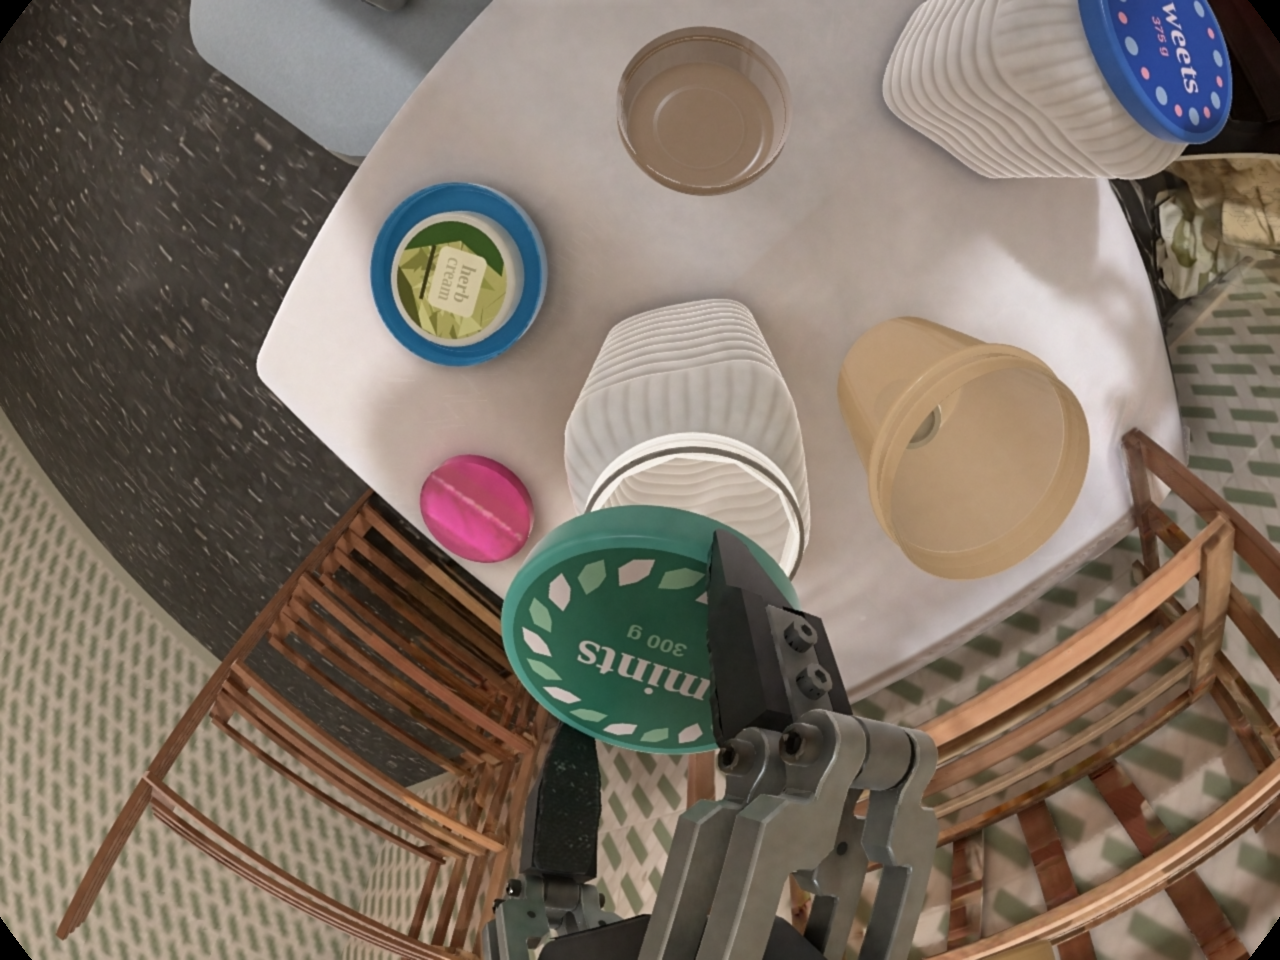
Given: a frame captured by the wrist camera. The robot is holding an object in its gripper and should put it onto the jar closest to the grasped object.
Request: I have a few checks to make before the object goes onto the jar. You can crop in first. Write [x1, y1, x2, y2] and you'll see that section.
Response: [390, 310, 850, 770]
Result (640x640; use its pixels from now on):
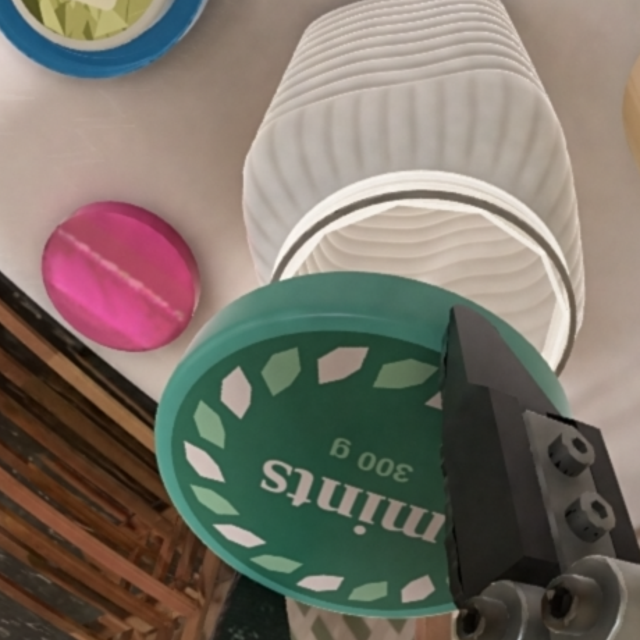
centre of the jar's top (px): [420, 334]
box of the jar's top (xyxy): [264, 191, 577, 446]
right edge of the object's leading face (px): [573, 471]
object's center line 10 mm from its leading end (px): [359, 485]
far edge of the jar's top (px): [413, 446]
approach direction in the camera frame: [0.08, -0.49, 0.87]
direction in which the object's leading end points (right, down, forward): [0.18, -0.43, 0.89]
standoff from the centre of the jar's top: 50.1 mm
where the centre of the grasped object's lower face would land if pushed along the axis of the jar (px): [378, 317]
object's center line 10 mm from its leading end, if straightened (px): [364, 487]

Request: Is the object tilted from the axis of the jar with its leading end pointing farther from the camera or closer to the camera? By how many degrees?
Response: 4 degrees farther

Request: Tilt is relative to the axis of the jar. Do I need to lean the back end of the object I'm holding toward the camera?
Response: No.

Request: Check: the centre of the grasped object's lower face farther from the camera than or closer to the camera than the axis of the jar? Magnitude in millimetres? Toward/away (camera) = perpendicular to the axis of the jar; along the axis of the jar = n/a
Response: 5.2 mm closer

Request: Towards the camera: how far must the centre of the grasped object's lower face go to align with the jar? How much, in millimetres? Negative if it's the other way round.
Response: -5.2

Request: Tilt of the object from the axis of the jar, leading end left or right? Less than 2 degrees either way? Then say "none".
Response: right

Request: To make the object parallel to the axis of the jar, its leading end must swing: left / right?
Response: left
